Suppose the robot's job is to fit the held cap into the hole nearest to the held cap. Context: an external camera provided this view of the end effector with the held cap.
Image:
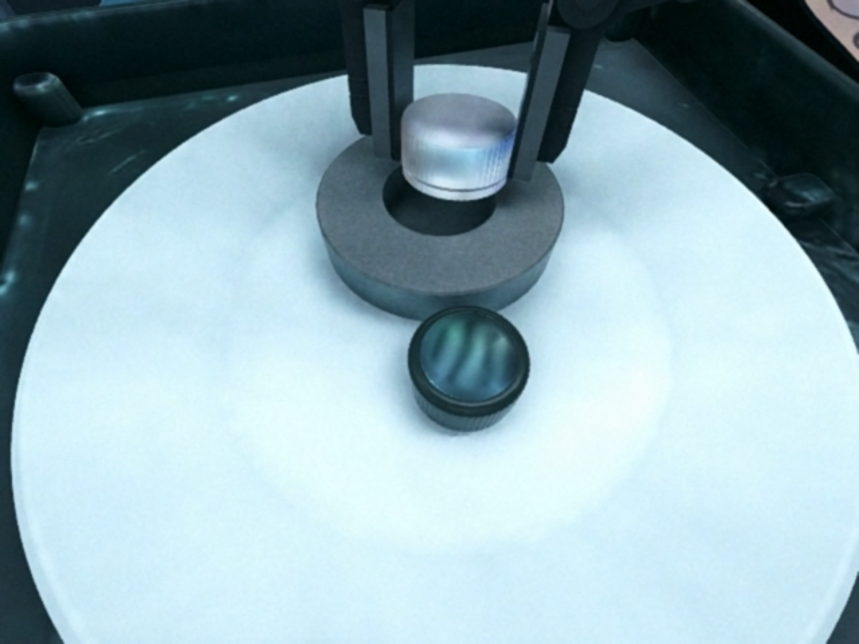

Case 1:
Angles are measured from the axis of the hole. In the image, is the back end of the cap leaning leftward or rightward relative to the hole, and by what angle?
Rightward, 2°
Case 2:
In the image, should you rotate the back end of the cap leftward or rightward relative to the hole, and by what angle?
Leftward, 2°
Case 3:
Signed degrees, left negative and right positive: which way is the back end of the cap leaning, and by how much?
+2°
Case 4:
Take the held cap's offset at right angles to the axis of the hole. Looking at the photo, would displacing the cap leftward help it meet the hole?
Yes
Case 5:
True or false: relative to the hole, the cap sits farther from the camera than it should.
True
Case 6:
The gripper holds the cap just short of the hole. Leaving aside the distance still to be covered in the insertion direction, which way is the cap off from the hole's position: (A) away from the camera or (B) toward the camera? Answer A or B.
A
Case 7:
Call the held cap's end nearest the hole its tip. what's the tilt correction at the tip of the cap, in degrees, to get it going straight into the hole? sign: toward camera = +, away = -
-10°
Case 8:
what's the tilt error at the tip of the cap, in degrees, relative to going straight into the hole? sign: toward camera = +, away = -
+10°
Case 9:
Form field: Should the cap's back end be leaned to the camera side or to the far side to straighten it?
The back end should be leaned 10° to the camera side.
